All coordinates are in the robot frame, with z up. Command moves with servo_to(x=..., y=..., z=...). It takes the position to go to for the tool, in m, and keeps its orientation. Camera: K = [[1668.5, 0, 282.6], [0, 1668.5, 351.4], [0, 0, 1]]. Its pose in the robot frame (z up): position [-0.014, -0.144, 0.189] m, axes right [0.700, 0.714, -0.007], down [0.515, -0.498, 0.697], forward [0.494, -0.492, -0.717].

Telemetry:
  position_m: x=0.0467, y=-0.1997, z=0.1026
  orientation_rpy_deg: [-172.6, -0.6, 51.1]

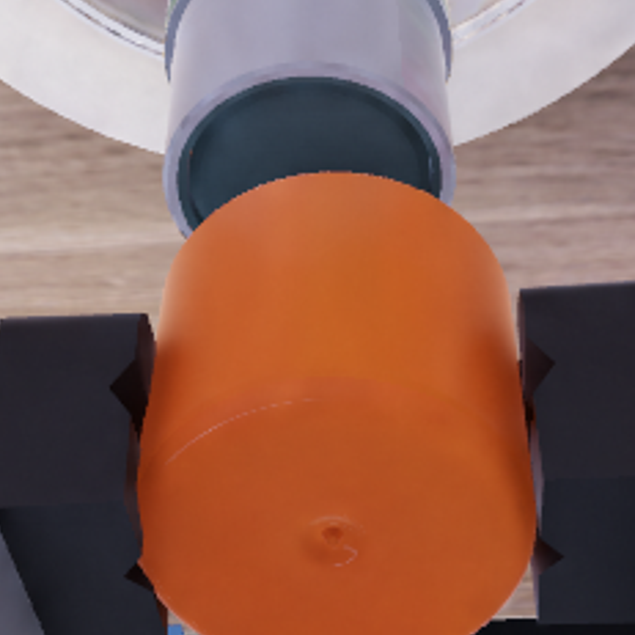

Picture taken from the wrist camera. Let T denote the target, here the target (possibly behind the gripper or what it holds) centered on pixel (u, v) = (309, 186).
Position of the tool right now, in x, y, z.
x=0.0467, y=-0.1997, z=0.1026
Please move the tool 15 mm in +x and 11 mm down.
servo_to(x=0.0617, y=-0.1997, z=0.0916)
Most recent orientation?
[-172.6, -0.6, 51.1]
